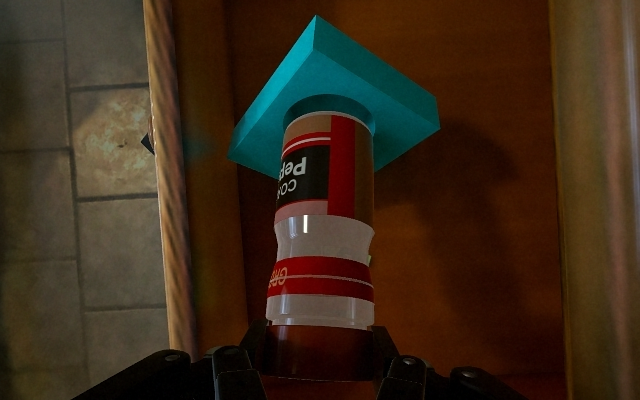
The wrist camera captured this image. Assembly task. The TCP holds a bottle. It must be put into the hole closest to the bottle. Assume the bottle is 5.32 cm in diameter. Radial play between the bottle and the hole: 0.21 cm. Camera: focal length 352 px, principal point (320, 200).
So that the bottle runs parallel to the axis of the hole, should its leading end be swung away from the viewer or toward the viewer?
away

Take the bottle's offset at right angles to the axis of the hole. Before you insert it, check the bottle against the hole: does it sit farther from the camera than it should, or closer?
Closer

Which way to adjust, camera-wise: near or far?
Far.

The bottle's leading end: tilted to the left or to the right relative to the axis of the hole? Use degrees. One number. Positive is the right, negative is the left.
-1
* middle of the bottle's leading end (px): (328, 136)
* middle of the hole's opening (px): (328, 129)
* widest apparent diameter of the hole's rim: 92 px
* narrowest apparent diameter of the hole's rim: 64 px
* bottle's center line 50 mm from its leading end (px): (324, 212)
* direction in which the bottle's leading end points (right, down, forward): [0.05, -0.91, 0.41]
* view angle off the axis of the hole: 48°
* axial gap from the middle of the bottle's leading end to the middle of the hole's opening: 8.2 mm
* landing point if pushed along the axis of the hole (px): (329, 125)
